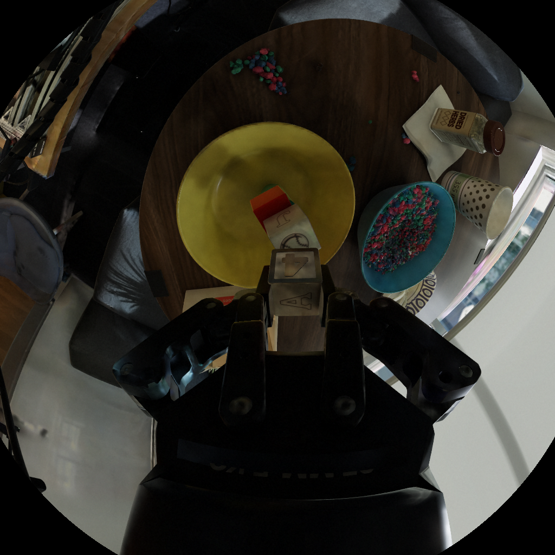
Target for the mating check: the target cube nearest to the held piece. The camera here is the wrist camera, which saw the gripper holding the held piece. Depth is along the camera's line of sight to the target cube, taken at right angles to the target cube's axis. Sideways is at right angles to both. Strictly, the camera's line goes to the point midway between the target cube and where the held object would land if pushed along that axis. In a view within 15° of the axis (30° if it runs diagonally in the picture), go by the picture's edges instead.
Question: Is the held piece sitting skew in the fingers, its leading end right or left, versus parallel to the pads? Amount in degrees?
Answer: 0 degrees
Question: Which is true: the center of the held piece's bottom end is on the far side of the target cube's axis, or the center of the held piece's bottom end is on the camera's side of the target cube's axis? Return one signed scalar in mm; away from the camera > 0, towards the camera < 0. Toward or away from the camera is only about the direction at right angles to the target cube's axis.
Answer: 5.9
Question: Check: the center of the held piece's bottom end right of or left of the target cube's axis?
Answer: Left
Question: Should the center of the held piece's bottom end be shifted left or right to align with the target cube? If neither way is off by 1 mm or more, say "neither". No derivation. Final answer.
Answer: Right
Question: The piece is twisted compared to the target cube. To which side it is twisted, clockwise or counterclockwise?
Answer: Clockwise
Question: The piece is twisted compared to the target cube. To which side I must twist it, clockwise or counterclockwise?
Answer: Counterclockwise
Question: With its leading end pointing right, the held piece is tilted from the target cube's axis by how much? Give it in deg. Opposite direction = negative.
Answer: 15
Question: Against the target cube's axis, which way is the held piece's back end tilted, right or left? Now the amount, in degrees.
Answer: 15 degrees left
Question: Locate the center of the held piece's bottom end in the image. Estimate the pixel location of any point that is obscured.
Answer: (295, 266)
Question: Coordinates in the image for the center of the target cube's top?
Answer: (296, 243)
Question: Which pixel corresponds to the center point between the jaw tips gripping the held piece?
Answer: (295, 278)
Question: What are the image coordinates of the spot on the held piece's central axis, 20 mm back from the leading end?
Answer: (296, 287)
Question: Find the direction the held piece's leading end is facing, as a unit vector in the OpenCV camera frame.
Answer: [0.06, -0.69, 0.72]
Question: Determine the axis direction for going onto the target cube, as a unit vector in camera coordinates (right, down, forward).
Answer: [-0.19, -0.61, 0.77]
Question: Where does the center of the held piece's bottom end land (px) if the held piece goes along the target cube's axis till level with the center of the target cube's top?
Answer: (290, 254)
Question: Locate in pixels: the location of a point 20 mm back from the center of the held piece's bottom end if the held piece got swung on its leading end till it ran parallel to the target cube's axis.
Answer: (304, 284)
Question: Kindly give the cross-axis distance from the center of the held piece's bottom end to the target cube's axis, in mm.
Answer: 9.4
